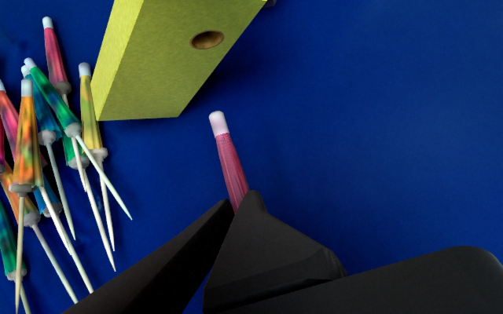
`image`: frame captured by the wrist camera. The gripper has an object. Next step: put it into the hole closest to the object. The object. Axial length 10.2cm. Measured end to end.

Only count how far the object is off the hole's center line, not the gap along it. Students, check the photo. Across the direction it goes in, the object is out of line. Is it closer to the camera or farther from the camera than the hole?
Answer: Farther
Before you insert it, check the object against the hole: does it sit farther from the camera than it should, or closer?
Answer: Farther
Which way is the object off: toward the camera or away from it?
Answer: Away from the camera, 4.4 mm.
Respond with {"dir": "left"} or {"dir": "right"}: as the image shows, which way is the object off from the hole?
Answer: {"dir": "left"}
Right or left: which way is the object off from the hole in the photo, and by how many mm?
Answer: Left, 3.1 mm
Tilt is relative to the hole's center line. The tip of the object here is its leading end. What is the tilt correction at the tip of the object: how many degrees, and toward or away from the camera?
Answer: 5.3° away from the camera
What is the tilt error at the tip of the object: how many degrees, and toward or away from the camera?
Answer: 5.3° toward the camera
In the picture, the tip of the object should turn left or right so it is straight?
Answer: right
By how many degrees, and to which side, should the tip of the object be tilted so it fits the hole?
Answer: 3.2° to the right
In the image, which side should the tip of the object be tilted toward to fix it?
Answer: Right
